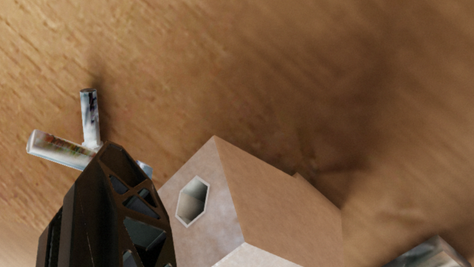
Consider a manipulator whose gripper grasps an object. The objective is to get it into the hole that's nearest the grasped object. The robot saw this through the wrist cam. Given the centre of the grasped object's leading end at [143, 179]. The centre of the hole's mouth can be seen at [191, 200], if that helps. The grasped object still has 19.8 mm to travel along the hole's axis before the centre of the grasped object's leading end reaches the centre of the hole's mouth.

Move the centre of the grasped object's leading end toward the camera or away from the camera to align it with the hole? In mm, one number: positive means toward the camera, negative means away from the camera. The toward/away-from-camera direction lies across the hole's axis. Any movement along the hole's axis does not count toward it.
1.9

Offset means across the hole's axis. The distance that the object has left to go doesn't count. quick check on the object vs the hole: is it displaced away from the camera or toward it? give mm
away from the camera, 1.9 mm

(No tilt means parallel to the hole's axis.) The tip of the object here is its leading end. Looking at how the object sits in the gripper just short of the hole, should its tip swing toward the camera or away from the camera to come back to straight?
Its tip should swing 5° toward the camera.

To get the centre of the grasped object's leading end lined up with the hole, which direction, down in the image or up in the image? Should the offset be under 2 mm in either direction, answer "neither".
neither

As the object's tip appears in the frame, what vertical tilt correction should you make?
Tip tilted down
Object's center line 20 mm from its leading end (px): [92, 161]
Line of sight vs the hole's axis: 56°
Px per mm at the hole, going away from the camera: 1.6
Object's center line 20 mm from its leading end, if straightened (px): [92, 156]
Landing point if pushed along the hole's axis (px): [189, 199]
